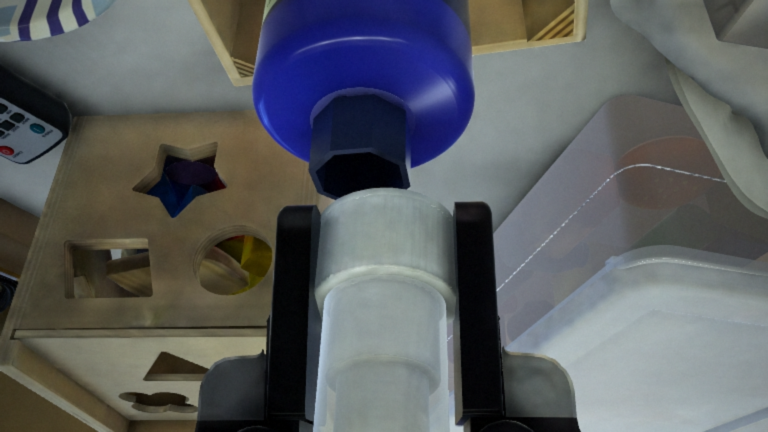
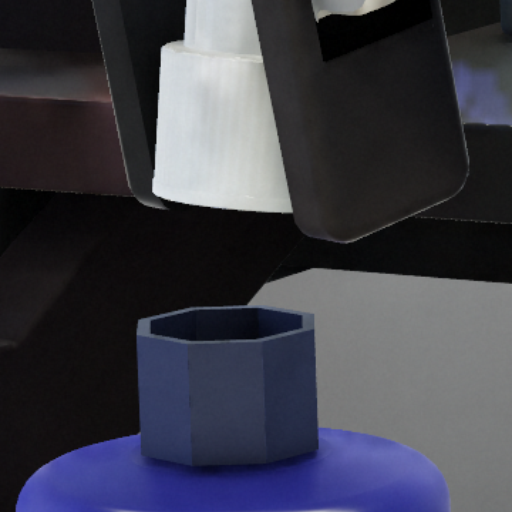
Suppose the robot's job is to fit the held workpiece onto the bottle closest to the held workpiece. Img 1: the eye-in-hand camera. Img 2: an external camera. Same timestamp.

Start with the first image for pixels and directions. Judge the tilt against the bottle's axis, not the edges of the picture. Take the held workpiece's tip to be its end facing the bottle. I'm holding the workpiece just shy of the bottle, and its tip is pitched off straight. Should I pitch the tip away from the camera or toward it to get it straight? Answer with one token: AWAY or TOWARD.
TOWARD
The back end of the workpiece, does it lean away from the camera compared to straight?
No
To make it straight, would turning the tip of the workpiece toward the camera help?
Yes
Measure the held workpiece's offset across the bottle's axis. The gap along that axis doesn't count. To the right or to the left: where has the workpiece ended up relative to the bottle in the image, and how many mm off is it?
To the right, 5.8 mm
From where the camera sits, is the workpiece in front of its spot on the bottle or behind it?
in front
